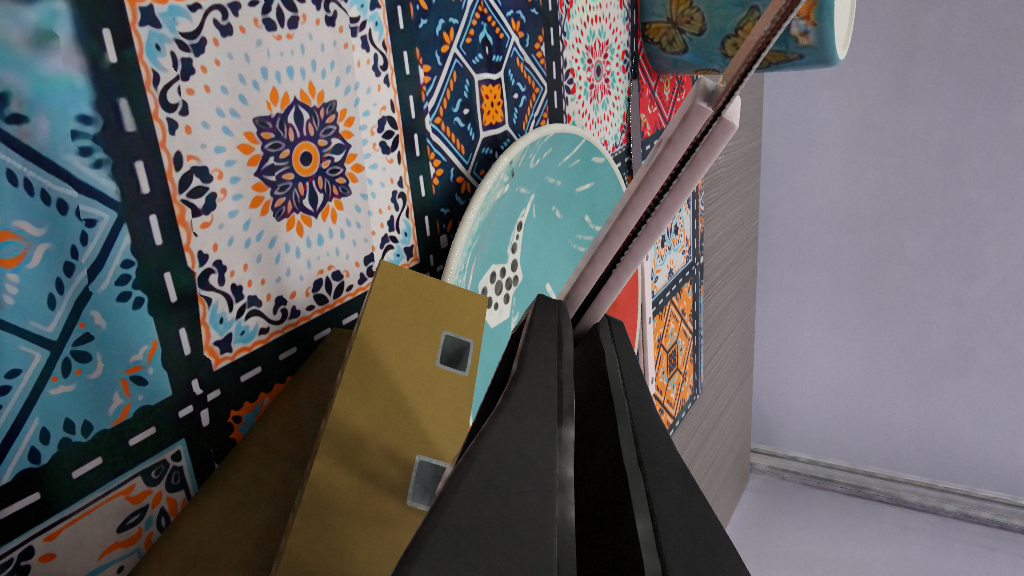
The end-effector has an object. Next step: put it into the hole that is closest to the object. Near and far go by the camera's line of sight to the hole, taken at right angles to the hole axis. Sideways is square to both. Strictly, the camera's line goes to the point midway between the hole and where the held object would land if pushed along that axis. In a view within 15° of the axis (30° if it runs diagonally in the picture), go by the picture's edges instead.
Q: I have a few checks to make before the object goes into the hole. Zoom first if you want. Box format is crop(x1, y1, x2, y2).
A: crop(350, 416, 510, 576)
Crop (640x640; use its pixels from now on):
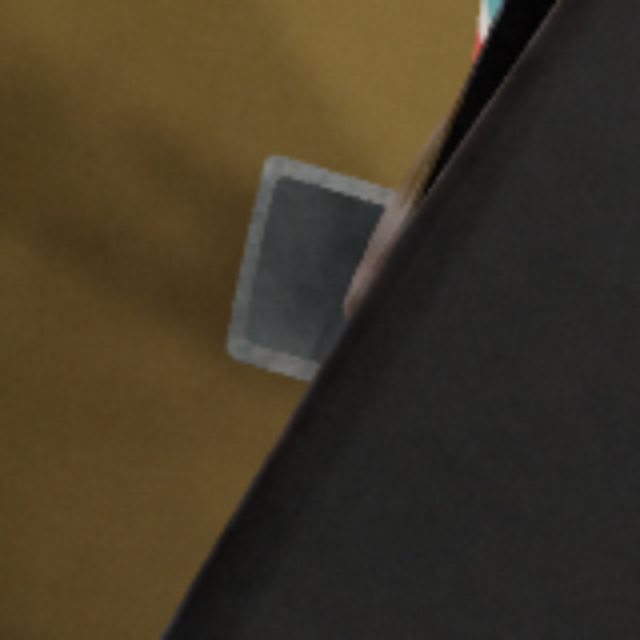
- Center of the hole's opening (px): [322, 273]
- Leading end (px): [412, 296]
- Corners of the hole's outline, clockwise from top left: [275, 172], [399, 210], [371, 378], [240, 340]
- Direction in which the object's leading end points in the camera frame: [-0.39, 0.68, 0.62]
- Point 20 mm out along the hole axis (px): [427, 95]
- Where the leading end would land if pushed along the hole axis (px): [380, 348]
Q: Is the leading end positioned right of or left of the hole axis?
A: Right
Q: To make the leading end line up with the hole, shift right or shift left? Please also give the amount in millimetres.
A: Left, 5.5 mm
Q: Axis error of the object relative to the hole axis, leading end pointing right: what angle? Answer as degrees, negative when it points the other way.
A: -1
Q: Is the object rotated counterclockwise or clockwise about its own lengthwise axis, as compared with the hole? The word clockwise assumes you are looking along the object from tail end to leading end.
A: Clockwise
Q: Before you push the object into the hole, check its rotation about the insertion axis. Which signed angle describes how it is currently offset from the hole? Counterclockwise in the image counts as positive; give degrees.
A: -12°
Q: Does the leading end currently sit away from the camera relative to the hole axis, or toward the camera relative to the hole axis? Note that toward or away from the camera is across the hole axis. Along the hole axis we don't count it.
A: Toward
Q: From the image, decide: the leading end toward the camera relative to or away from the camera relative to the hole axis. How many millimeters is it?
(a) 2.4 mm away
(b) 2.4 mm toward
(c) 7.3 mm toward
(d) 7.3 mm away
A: b
